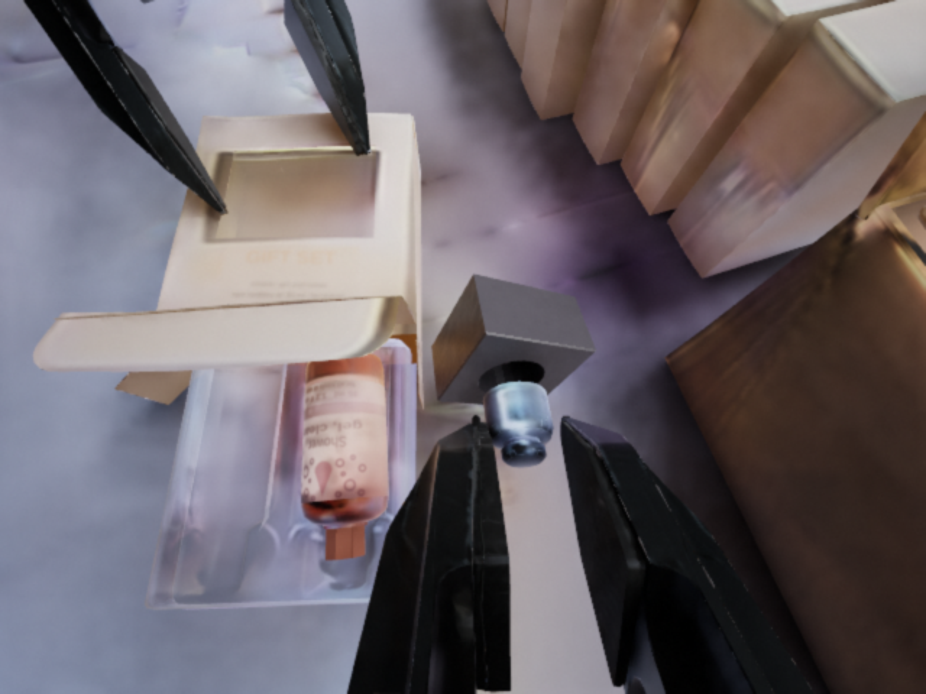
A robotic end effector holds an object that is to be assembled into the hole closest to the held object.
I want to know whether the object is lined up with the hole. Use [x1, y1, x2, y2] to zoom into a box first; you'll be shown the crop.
[430, 340, 580, 490]
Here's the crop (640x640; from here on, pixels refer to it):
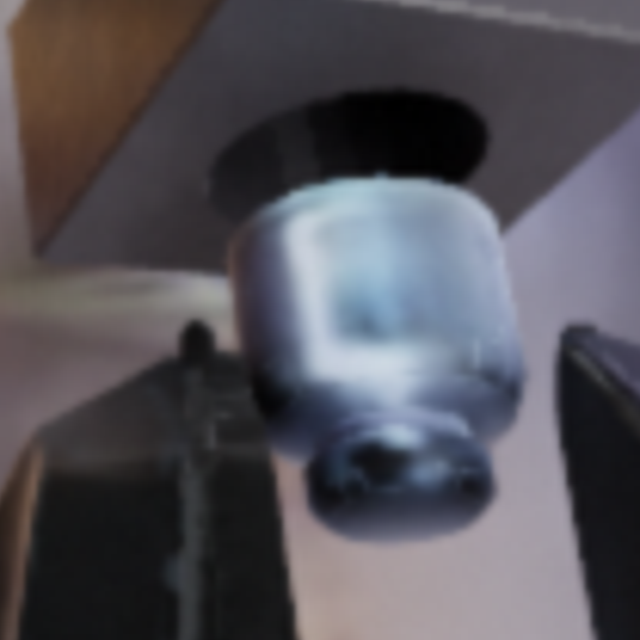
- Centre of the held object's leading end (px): [360, 245]
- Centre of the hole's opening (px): [347, 167]
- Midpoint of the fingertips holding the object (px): [384, 370]
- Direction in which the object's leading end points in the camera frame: [-0.06, -0.79, 0.61]
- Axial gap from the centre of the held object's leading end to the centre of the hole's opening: 6 mm
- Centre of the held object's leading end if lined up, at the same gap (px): [367, 250]
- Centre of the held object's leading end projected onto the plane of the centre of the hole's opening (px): [341, 161]

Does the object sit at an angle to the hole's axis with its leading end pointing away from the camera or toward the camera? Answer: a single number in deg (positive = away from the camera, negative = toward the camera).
3

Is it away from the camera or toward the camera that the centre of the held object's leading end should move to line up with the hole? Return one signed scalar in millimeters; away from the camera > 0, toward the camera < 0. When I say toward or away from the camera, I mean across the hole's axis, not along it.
1

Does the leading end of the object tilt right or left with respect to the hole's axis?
Right
